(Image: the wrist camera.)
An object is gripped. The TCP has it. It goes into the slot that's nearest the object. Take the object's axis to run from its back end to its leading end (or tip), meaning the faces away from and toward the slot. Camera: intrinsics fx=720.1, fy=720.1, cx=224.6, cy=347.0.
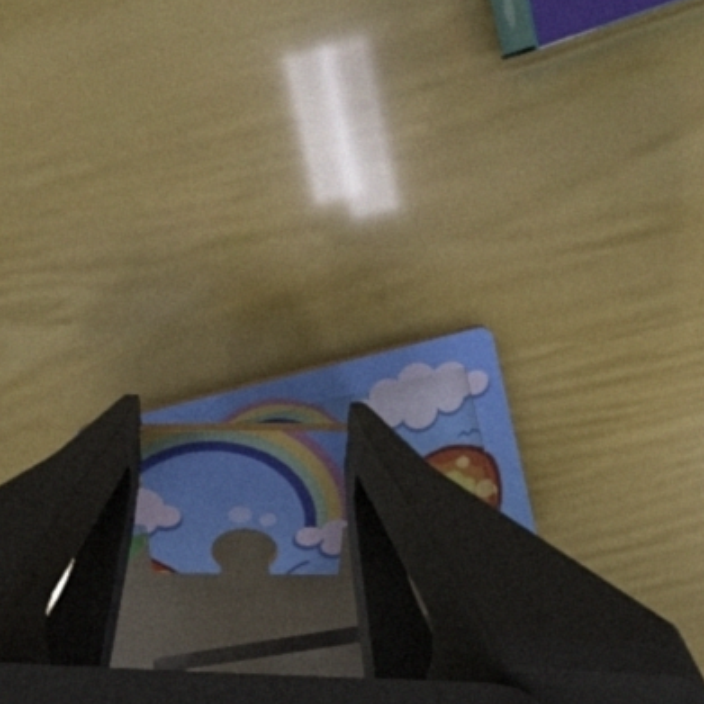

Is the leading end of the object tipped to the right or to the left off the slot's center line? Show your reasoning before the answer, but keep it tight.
Leading end at (245, 569)
30 mm back along its center line: (243, 473)
If it were straight, that would be at (202, 478)
The difference has a component of 39.1 px to the right
At about 4.83 px/mm, that's 39.1 / 4.83 = 8.1 mm
Its back end leans asin(8.1 / 30) = 16° that way, so its leading end points to the left
Final answer: left

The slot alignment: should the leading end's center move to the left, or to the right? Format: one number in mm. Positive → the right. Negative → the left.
3.7

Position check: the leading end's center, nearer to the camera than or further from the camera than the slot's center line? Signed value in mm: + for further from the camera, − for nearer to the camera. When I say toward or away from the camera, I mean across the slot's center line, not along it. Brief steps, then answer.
Leading end at (245, 569), slot at (295, 643)
Gap along the axis ≈ 26.0 mm
Pushed straight in, it lands at (275, 635)
Its miss has a component of 16.2 px further from the camera
Scale that way ≈ 3.53 px/mm
Offset = 16.2 / 3.53 = 4.6 mm
Final answer: 4.6

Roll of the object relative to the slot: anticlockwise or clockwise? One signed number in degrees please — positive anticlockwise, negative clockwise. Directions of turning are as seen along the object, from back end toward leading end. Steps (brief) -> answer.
Across its leading end, its midline runs from (153, 569) to (337, 570)
Matched to the slot, that would run from (153, 568) to (337, 571)
So it's rolled about 0°
Final answer: 0
